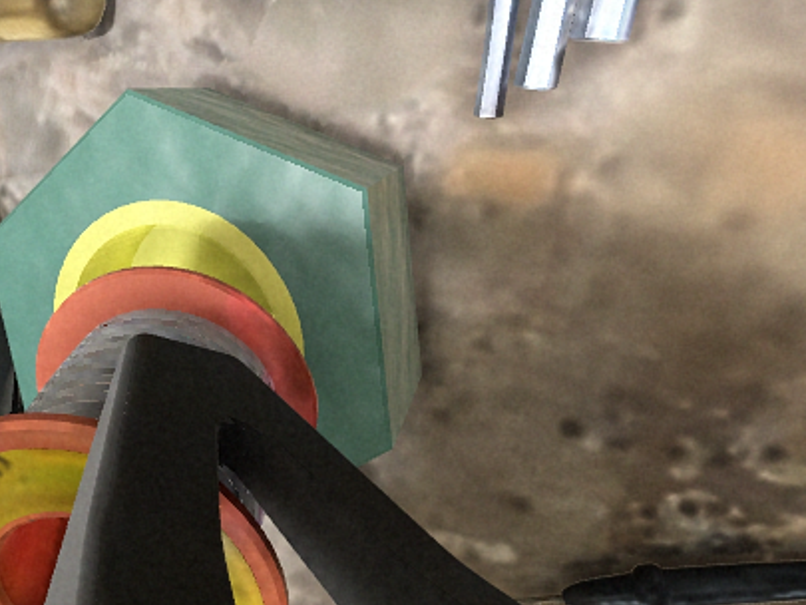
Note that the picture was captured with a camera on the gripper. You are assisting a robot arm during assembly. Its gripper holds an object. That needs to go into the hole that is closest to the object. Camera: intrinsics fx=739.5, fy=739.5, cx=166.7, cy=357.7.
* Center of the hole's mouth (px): (170, 336)
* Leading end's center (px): (173, 394)
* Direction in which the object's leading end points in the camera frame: [0.25, -0.49, 0.83]
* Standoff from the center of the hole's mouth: 32 mm
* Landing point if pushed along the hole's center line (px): (240, 337)
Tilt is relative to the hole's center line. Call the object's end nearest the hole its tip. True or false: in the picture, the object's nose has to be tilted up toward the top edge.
False
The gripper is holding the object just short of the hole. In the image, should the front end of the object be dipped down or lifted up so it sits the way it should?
down
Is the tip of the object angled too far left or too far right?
Too far left
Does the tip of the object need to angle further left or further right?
Further right
